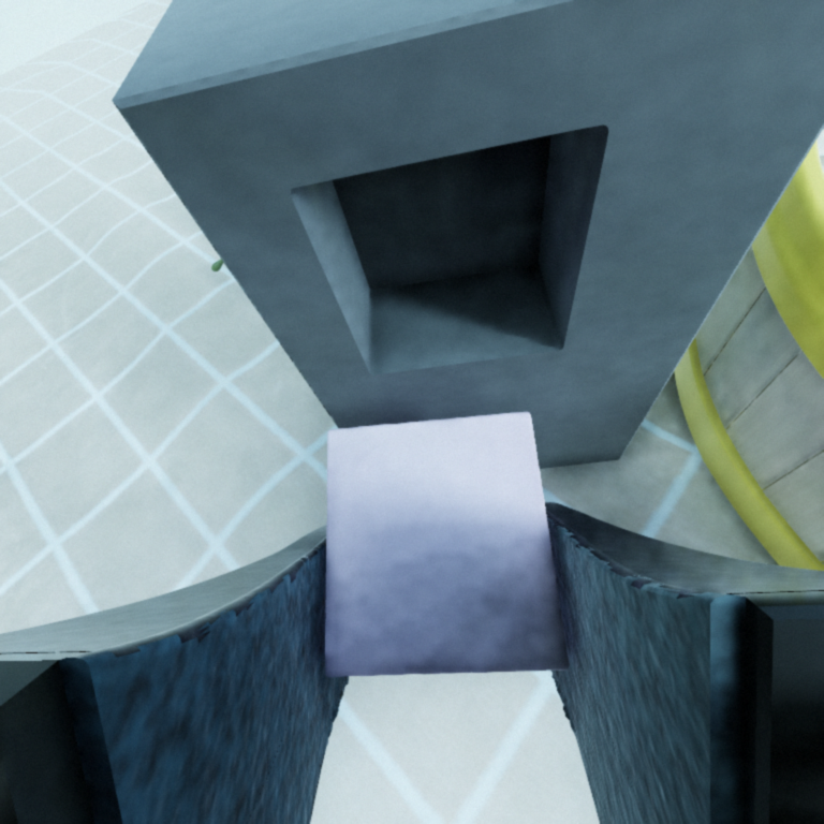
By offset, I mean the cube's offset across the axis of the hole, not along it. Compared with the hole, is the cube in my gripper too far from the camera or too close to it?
It's too far from the camera.
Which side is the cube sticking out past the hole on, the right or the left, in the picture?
left
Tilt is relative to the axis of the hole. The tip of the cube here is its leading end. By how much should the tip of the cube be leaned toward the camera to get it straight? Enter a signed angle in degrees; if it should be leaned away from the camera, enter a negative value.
-10°
